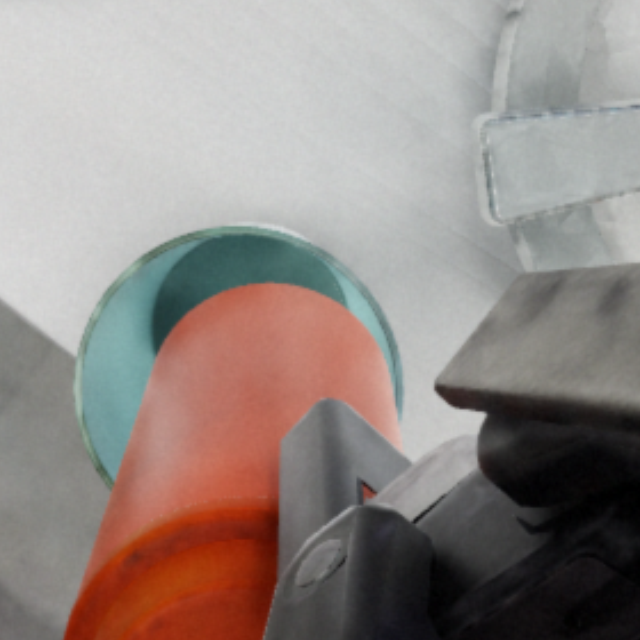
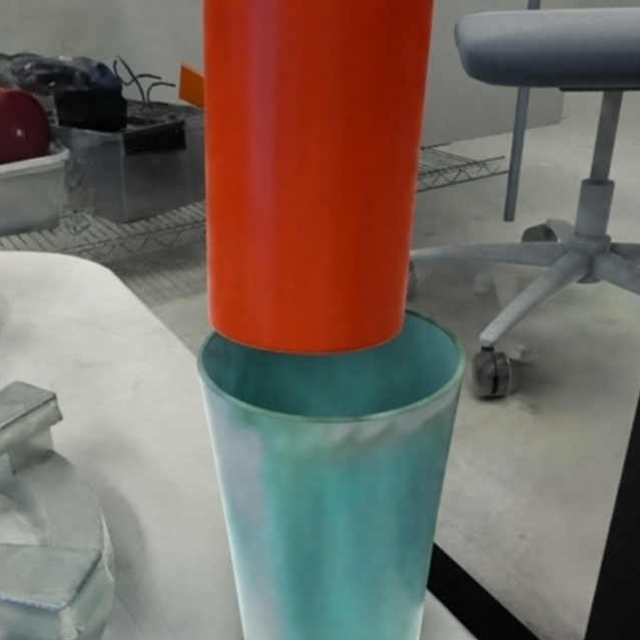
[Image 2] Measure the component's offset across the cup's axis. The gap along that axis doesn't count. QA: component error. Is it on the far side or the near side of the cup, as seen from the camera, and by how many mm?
Far side, 1.8 mm
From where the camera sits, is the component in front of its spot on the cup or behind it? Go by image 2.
behind
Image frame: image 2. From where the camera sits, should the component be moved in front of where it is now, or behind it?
in front
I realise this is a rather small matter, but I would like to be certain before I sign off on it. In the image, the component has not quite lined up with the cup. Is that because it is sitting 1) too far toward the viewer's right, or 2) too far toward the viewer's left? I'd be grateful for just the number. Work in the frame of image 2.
2
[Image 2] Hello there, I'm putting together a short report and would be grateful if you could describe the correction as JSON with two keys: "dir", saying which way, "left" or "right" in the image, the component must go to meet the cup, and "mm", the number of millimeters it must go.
{"dir": "right", "mm": 4.2}
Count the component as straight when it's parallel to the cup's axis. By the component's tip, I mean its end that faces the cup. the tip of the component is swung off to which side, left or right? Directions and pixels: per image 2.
left
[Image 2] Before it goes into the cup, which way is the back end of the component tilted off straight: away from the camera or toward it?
The back end is tilted 7° away from the camera.
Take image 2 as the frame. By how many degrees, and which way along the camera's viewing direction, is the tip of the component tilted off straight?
7° toward the camera
